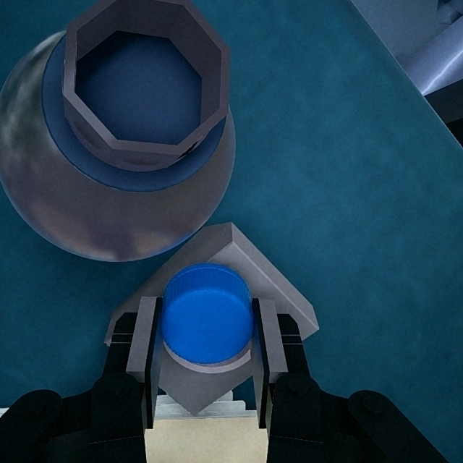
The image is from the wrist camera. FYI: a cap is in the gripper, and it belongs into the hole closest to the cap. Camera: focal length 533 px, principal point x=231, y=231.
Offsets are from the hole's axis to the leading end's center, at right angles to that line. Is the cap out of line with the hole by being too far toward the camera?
Yes

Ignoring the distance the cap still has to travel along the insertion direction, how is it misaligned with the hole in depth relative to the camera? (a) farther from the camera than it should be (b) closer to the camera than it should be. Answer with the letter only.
b
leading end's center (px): x=206, y=301
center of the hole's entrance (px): x=212, y=333
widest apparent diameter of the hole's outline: 85 px
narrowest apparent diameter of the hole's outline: 69 px
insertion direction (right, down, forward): [-0.03, -0.43, 0.90]
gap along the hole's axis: 0.40 cm
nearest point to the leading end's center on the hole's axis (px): x=212, y=340
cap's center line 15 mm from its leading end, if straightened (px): x=206, y=326
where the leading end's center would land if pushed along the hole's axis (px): x=207, y=294
